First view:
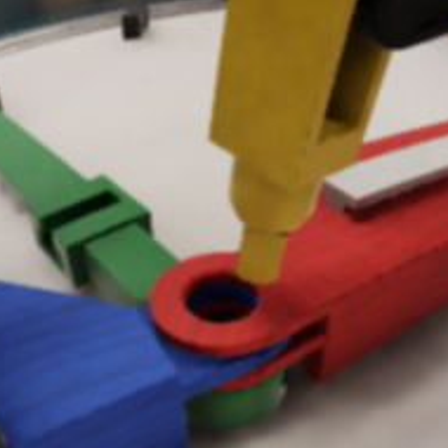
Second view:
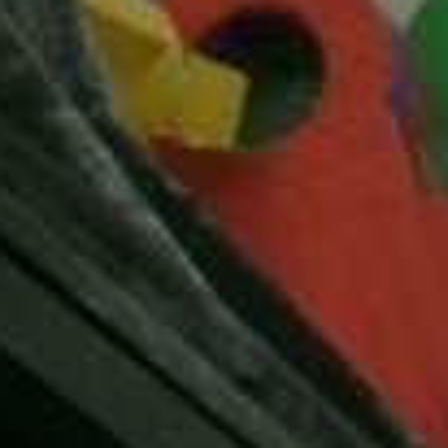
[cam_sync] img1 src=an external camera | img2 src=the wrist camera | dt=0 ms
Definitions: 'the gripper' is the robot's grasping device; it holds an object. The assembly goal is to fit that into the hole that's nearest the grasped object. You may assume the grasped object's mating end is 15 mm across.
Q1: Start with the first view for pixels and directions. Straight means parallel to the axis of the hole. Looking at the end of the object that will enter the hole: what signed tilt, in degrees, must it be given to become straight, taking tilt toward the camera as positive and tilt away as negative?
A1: 4.2°
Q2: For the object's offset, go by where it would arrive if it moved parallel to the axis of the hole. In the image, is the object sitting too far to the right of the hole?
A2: Yes
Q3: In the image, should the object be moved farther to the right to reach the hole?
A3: No
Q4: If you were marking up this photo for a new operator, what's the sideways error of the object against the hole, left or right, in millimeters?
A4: Right, 8.2 mm
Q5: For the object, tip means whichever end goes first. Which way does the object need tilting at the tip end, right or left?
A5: Right
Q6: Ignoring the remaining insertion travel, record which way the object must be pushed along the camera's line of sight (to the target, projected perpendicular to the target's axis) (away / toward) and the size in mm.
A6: Away, 1.4 mm
